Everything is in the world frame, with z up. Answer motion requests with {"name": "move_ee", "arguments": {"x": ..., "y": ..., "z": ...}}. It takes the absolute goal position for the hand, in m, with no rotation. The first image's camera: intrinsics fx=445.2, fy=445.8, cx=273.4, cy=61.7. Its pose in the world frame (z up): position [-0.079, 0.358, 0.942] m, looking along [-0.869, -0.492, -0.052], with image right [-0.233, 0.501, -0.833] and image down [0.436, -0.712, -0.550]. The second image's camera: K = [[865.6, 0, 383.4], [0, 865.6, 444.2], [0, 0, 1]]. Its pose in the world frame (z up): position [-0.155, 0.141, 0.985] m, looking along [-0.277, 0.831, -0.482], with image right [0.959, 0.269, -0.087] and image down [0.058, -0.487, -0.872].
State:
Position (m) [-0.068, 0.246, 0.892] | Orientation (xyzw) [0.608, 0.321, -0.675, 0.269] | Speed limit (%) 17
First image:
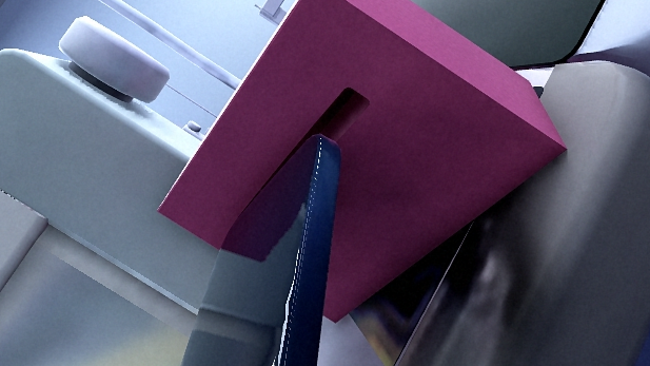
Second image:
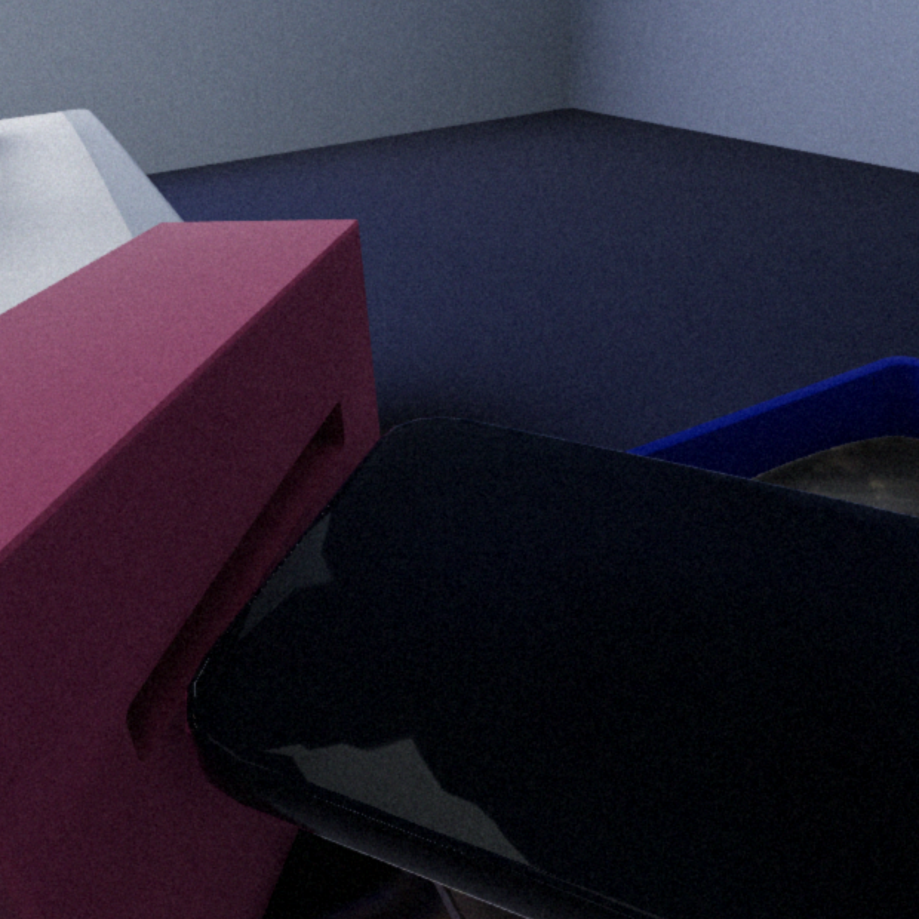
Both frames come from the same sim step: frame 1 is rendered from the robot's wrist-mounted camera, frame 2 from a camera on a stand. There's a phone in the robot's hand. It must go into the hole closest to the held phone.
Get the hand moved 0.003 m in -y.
{"name": "move_ee", "arguments": {"x": -0.068, "y": 0.243, "z": 0.892}}
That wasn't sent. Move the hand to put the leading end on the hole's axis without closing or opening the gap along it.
{"name": "move_ee", "arguments": {"x": -0.068, "y": 0.251, "z": 0.889}}
